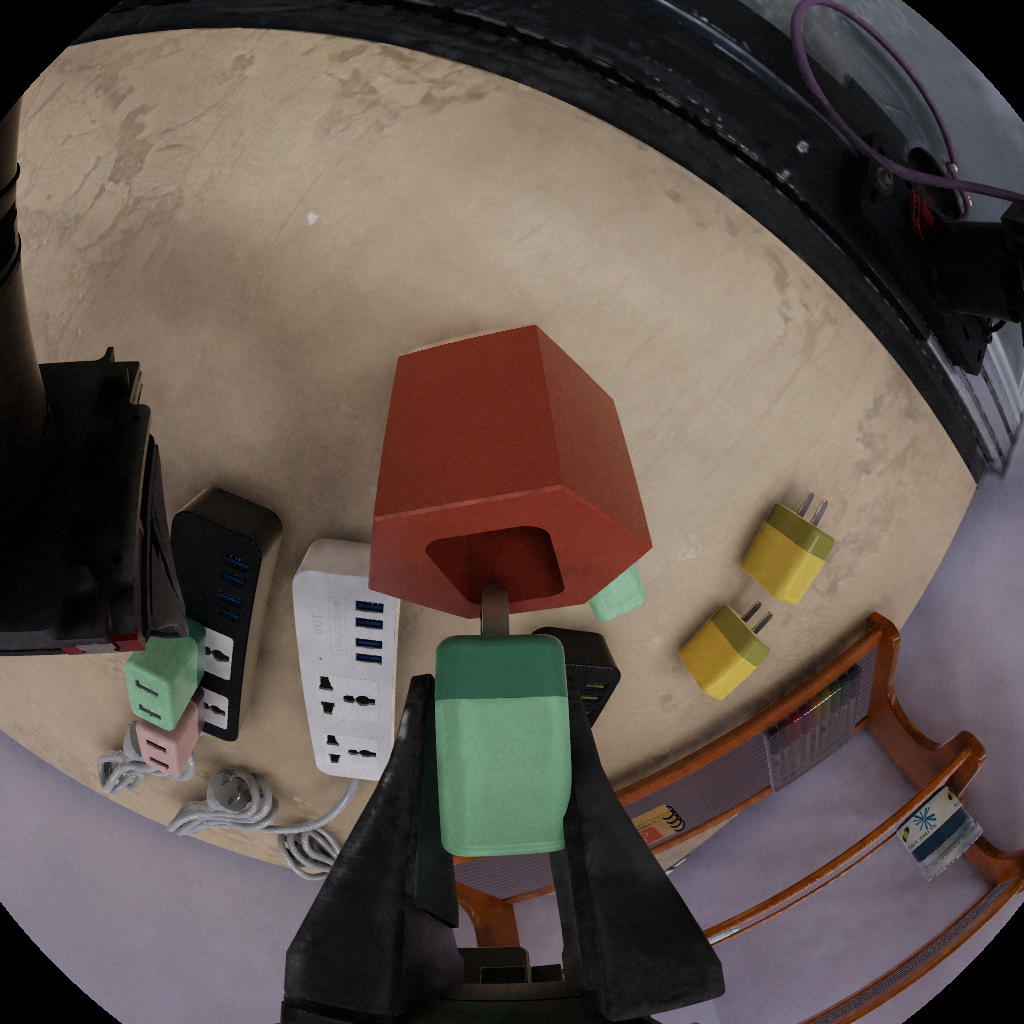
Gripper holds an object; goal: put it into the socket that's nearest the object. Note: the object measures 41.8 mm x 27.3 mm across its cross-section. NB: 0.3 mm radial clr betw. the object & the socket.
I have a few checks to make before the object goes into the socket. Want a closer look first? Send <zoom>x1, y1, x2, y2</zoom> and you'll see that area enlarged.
<zoom>270, 500, 700, 930</zoom>
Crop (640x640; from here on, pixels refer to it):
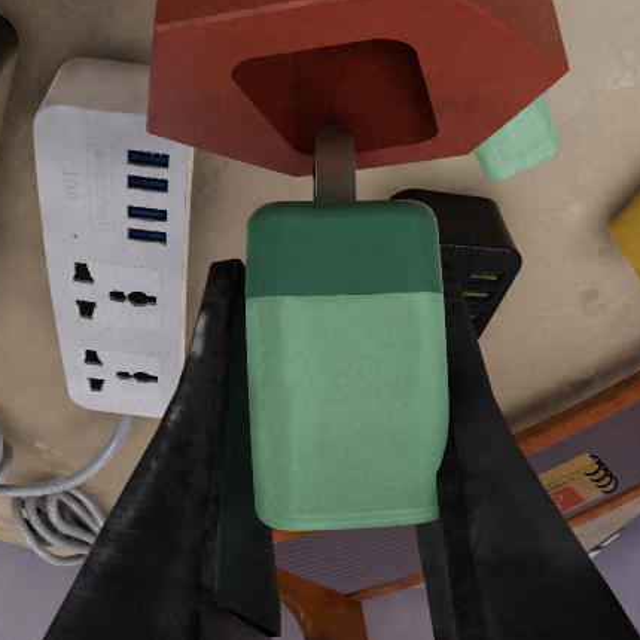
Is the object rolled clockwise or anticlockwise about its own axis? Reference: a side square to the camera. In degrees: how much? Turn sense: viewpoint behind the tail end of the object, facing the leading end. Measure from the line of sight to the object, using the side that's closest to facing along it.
Clockwise, 4°
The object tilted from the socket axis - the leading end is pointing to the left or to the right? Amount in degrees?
Right, 1°
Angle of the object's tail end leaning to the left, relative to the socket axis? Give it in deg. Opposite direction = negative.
1
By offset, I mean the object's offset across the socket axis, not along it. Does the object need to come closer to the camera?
Yes.
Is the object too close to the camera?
No.
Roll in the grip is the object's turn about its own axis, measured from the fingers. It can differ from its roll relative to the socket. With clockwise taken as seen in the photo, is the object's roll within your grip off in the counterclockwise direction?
No
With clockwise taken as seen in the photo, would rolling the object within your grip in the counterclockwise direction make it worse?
No
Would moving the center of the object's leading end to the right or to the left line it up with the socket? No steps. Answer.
Right
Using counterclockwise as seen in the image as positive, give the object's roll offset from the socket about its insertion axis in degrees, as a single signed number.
-18
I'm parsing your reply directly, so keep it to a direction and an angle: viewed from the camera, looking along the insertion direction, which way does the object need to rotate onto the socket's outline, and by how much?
counterclockwise 18°
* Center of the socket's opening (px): [346, 108]
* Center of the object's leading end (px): [331, 139]
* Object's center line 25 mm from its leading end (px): [336, 282]
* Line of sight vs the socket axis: 66°
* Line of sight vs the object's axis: 69°
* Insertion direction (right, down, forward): [-0.06, -0.85, 0.53]
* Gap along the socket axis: 2.9 mm
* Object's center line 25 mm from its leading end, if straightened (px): [338, 281]
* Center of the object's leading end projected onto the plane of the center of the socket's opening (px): [330, 124]
